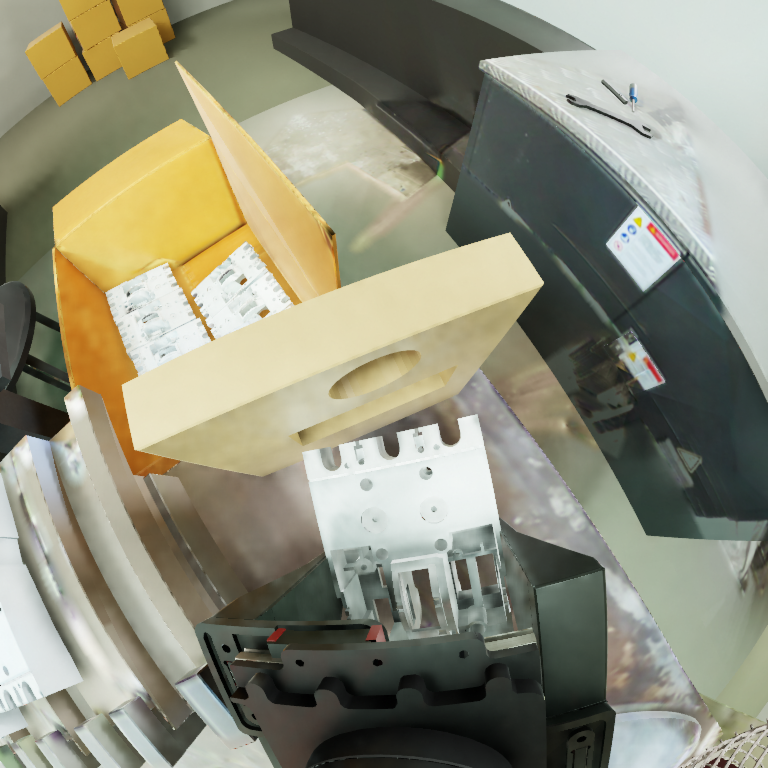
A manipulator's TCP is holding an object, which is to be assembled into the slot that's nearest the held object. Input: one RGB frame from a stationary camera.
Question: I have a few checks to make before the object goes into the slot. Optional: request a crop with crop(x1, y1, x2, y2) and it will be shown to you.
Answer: crop(260, 280, 630, 650)
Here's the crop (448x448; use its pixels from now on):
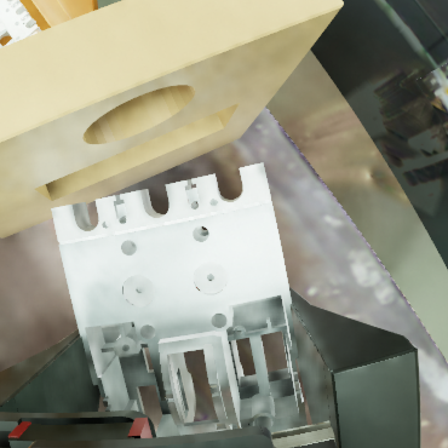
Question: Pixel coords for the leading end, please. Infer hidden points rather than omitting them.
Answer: (160, 186)
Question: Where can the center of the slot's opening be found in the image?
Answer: (139, 155)
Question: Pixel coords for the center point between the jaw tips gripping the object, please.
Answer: (195, 338)
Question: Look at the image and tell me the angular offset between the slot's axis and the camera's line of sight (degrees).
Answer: 78.4°
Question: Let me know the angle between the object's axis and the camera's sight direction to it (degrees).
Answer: 89.7°
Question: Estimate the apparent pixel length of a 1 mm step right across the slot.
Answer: 2.7
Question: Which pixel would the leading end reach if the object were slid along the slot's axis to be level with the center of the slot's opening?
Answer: (146, 154)
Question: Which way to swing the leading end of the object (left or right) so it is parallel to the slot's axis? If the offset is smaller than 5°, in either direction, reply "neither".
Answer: Left
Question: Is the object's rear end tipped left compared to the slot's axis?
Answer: Yes
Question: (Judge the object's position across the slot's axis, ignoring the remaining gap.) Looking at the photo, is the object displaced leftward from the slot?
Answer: No
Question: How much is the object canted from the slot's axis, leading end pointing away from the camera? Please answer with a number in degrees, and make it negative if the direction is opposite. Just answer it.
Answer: -6.8
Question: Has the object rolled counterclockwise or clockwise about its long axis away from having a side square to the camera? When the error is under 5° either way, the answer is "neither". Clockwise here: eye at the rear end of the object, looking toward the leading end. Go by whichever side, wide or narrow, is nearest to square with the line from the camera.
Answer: Counterclockwise
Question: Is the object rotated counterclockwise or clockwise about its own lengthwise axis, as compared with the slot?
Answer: Counterclockwise
